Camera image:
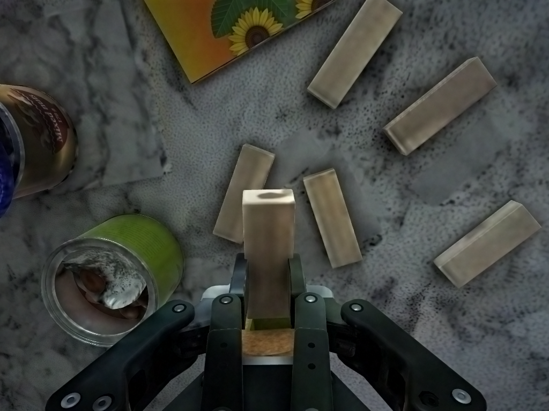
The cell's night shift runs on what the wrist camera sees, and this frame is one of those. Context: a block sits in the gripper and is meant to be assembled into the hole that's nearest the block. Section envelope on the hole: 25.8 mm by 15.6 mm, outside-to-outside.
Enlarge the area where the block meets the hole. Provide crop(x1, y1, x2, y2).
crop(120, 141, 390, 411)
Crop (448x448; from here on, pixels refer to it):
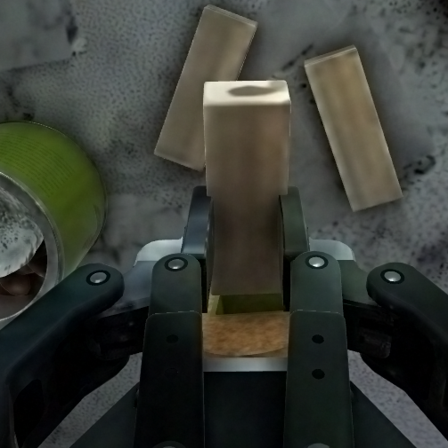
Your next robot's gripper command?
Tilt the block's rear end 6° left and 16° away from the camera, pivoting on its leading end. Twist it 6° clockwise, as seen from its rear end. Shift the block 0.0008 m right and 0.0101 m away from the camera. Then slide it straight in.
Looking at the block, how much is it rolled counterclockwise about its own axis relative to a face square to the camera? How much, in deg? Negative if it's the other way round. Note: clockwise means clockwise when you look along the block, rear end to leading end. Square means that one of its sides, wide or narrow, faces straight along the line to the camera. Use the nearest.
2
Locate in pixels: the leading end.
x=246, y=279
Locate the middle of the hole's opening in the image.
x=251, y=300
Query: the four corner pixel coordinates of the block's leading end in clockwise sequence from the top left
x=211, y=265, x=280, y=263, x=283, y=294, x=210, y=296
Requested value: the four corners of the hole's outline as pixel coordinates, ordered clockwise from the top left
x=220, y=292, x=286, y=287, x=285, y=310, x=215, y=315
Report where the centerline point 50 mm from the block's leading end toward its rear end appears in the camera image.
x=246, y=163
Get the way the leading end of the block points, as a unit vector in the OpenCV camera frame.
[-0.01, 0.87, 0.49]
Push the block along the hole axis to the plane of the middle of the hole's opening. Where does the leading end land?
x=251, y=316
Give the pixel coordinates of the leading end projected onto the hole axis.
x=246, y=265
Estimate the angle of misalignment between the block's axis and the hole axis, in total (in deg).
17°
